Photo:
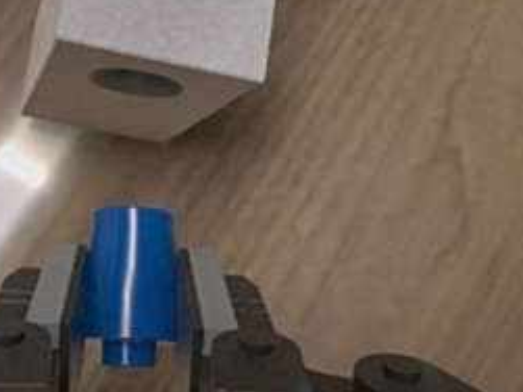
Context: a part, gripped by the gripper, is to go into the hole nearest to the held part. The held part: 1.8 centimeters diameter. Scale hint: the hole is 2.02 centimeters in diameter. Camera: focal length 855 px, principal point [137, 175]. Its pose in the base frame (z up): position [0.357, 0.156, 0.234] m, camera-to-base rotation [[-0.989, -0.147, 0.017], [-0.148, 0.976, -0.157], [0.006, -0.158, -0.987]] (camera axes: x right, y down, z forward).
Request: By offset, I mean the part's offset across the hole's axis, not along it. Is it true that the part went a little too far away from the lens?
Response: No
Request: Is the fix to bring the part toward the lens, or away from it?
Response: Away from the lens, 13.0 mm.
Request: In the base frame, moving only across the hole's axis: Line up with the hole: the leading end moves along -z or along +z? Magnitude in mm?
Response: -z, 12.9 mm
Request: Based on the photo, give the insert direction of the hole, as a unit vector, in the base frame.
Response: [0.00, -1.00, 0.00]
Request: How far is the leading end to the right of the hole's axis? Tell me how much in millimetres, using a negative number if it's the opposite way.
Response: 3.6
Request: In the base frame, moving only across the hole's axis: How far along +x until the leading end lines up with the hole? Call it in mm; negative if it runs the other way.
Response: 4.0
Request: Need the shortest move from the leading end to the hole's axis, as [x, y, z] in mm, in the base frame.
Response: [4.0, 0.0, -12.9]
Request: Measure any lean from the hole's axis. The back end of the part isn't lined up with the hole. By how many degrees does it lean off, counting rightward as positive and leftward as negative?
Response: +6°
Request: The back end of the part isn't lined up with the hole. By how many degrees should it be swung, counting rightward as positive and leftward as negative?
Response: -6°
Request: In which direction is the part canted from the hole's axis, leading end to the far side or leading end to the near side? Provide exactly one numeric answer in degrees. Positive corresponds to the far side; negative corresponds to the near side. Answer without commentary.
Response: 4
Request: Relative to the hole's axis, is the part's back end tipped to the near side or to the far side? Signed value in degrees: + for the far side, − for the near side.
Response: -4
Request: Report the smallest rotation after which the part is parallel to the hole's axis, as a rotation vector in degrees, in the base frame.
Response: [-4, 0, -6]
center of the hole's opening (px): [135, 83]
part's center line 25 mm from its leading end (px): [129, 348]
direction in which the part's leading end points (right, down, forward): [0.04, -0.97, 0.22]
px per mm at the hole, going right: 4.8
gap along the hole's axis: 28.5 mm
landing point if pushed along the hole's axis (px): [156, 68]
